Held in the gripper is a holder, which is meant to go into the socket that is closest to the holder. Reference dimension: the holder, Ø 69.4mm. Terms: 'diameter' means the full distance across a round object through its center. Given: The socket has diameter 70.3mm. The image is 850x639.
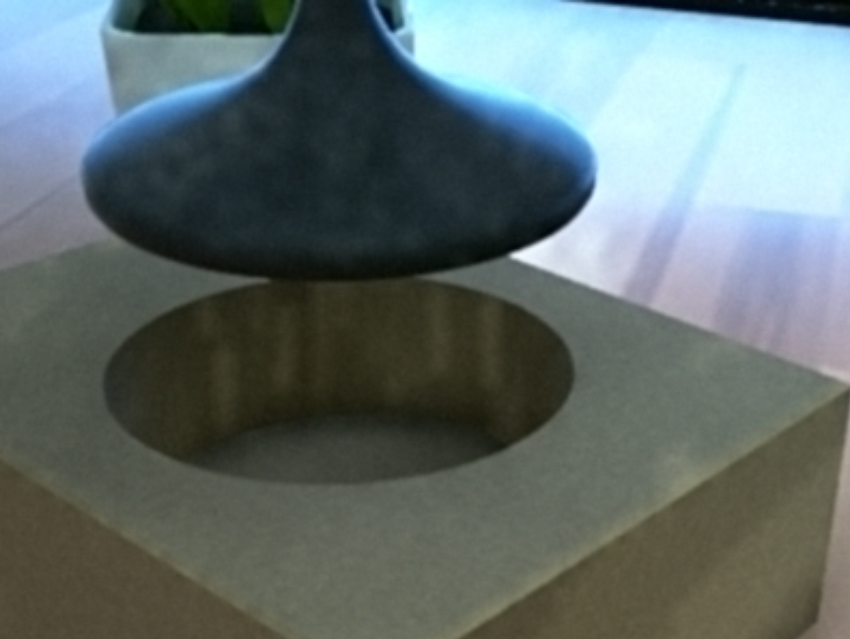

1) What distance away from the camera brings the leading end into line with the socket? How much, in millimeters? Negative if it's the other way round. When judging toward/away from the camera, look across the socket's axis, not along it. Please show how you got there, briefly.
Leading end at (347, 180), socket at (344, 365)
Gap along the axis ≈ 30.7 mm
Pushed straight in, it lands at (358, 378)
Its miss has a component of 13.4 px towards the camera
Scale that way ≈ 2.99 px/mm
Offset = 13.4 / 2.99 = 4.5 mm
So: 4.5

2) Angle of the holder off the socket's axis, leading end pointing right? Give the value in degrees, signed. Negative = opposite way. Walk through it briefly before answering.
Leading end at (347, 180)
10 mm back along its center line: (342, 108)
If it were straight, that would be at (343, 108)
The difference has a component of 0.9 px left
At about 7.52 px/mm, that's 0.9 / 7.52 = 0.1 mm
Its top leans asin(0.1 / 10) = 1° that way, so its leading end points right
So: 1

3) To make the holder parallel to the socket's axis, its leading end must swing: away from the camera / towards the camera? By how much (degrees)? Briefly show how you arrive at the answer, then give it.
Leading end at (347, 180)
10 mm back along its center line: (342, 108)
If it were straight, that would be at (343, 108)
The difference has a component of 0.4 px towards the camera
At about 2.23 px/mm, that's 0.4 / 2.23 = 0.2 mm
Its top leans asin(0.2 / 10) = 1° that way, so its leading end points away from the camera
So: towards, 1°
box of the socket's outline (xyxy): [103, 273, 573, 484]
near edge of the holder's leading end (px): (354, 284)
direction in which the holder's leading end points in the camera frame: [-0.04, 0.83, 0.55]
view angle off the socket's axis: 63°
